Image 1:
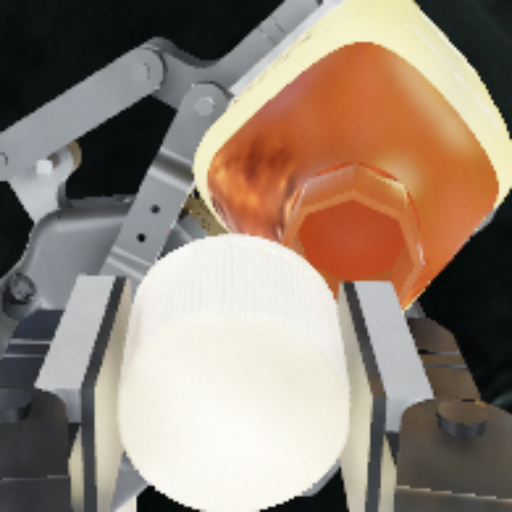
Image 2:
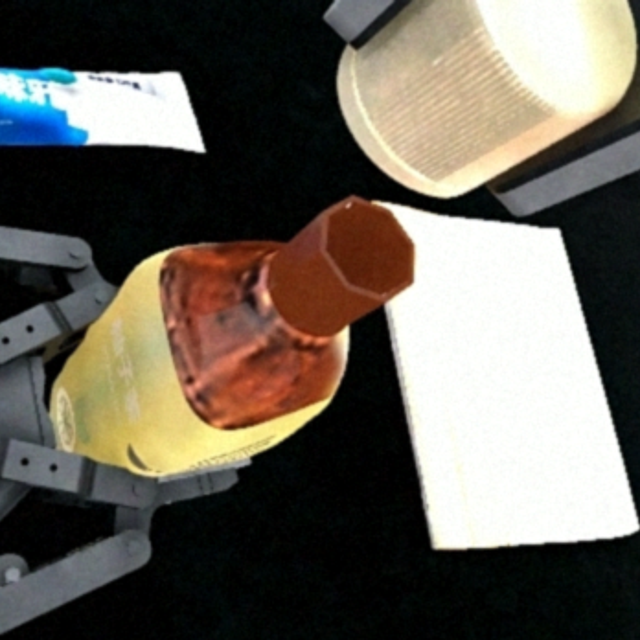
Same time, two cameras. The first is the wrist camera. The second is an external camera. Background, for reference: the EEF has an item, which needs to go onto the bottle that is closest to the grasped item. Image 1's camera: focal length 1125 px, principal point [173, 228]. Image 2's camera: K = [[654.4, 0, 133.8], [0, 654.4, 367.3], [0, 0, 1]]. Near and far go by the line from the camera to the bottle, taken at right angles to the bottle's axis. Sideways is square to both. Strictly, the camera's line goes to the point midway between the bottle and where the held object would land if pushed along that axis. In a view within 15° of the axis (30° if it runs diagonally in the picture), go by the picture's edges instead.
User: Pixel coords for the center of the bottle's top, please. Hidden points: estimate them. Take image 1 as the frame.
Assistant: [349, 261]

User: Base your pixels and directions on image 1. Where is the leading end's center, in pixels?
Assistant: [235, 330]

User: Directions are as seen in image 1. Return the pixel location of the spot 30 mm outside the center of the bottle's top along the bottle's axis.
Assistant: [344, 323]

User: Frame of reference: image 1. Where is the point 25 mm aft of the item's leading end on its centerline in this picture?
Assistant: [234, 418]

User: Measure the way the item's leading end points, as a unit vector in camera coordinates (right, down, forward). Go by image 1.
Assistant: [0.06, -0.36, 0.93]

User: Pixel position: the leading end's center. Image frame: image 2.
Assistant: [413, 110]

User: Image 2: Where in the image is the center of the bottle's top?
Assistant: [369, 247]

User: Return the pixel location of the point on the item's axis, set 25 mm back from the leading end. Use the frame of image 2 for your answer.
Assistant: [559, 8]

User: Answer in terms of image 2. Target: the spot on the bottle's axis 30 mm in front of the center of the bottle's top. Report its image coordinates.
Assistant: [483, 166]

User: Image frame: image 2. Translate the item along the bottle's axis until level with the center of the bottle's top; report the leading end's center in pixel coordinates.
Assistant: [307, 207]

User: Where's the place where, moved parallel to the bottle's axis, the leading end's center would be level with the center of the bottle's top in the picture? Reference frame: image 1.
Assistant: [257, 266]

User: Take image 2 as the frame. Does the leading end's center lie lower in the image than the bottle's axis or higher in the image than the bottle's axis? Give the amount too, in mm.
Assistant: higher, 14.6 mm

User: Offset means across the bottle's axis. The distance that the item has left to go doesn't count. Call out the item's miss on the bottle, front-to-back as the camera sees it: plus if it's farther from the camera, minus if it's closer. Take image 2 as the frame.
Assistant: -6.1 mm

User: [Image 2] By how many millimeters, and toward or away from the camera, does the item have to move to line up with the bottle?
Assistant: 6.1 mm away from the camera.

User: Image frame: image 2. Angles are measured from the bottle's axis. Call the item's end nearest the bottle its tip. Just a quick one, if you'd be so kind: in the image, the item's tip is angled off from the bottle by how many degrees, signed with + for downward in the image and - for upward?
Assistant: -8°
